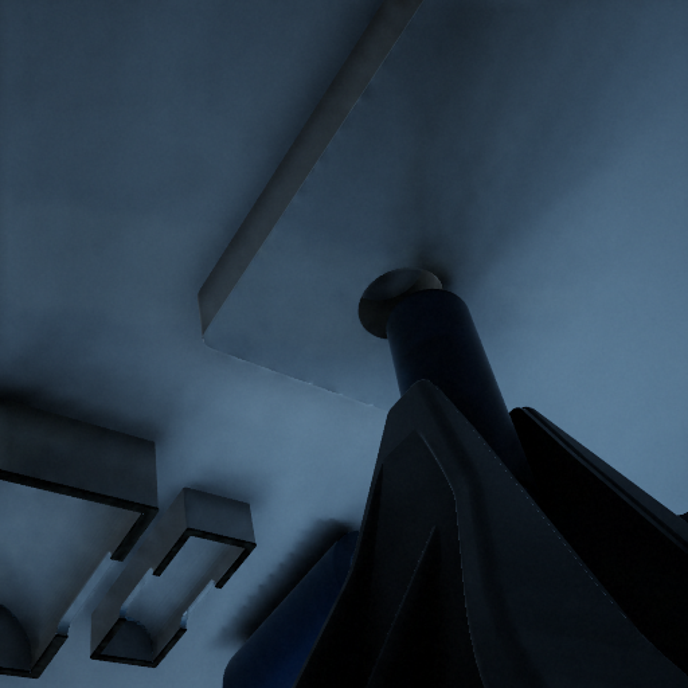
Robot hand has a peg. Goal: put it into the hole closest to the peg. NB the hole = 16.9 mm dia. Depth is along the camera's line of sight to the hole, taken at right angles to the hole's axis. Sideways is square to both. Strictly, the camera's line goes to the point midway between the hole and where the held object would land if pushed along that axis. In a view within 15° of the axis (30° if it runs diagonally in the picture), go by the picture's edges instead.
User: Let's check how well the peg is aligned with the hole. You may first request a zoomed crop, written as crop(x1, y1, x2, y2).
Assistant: crop(270, 230, 530, 490)
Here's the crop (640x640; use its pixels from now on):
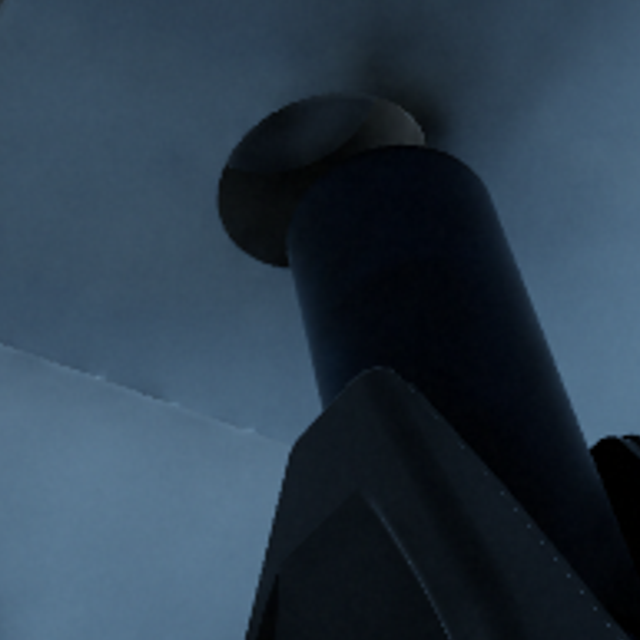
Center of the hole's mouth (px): (324, 184)
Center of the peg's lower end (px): (390, 231)
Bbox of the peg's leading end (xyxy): [286, 141, 493, 316]
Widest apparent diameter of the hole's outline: 217 px
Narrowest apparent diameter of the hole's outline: 165 px
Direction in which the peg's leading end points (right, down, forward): [-0.08, -0.56, 0.82]
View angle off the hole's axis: 40 degrees
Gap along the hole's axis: 8.2 mm
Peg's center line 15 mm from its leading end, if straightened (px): (451, 360)
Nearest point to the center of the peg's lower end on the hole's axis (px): (353, 247)
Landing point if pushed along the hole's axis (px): (360, 168)
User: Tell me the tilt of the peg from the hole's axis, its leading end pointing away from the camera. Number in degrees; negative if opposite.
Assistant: 8
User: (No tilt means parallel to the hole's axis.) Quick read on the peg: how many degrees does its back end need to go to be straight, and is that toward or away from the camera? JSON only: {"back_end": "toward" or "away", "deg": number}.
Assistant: {"back_end": "away", "deg": 8}
